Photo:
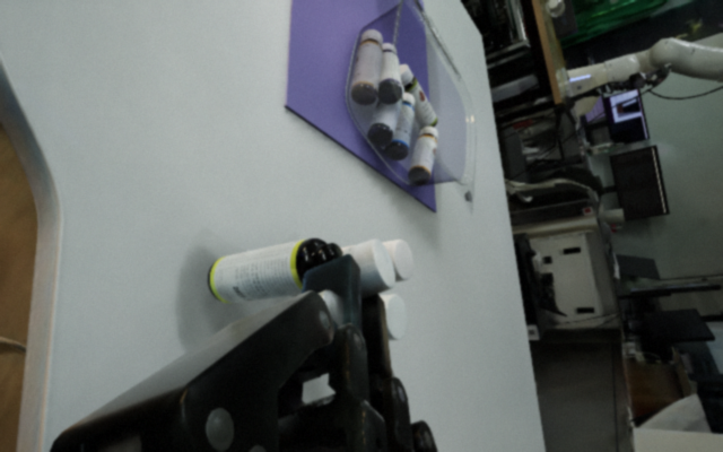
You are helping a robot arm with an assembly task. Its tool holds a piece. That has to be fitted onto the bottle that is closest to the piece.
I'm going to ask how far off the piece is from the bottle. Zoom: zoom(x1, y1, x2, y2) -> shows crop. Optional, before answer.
zoom(280, 220, 400, 340)
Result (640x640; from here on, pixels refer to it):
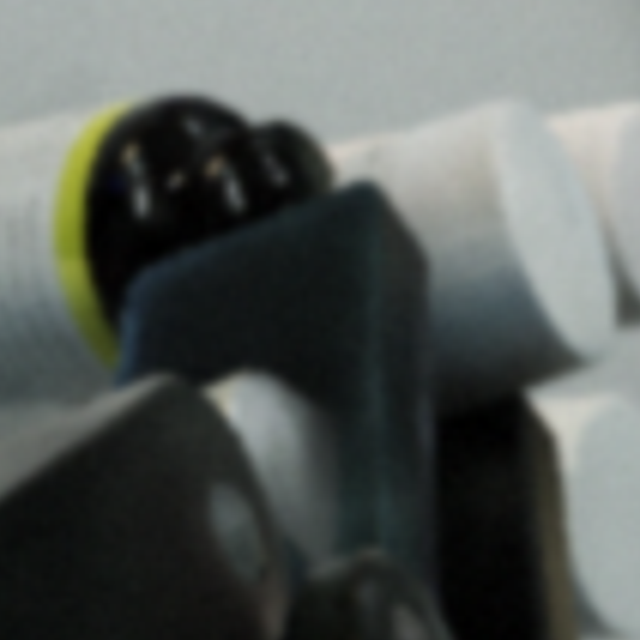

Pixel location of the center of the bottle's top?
(290, 221)

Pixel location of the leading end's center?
(398, 283)

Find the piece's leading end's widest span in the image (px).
280 px

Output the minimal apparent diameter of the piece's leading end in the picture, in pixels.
105 px

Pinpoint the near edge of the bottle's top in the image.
(227, 229)

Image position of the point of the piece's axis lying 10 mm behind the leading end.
(515, 243)

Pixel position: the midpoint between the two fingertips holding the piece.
(347, 356)

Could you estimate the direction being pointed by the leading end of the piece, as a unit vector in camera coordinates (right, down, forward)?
[-0.88, 0.34, 0.33]

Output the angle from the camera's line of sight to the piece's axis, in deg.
68 deg

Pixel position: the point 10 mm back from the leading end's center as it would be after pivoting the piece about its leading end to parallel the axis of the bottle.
(509, 267)

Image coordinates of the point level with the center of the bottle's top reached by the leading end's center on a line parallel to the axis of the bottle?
(314, 296)

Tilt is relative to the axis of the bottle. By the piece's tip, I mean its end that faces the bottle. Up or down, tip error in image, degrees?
Down 10°

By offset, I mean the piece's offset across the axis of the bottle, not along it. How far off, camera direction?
1.6 mm too far from the camera.

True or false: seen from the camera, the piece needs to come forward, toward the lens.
True

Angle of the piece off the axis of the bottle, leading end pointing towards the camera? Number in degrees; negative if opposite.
12
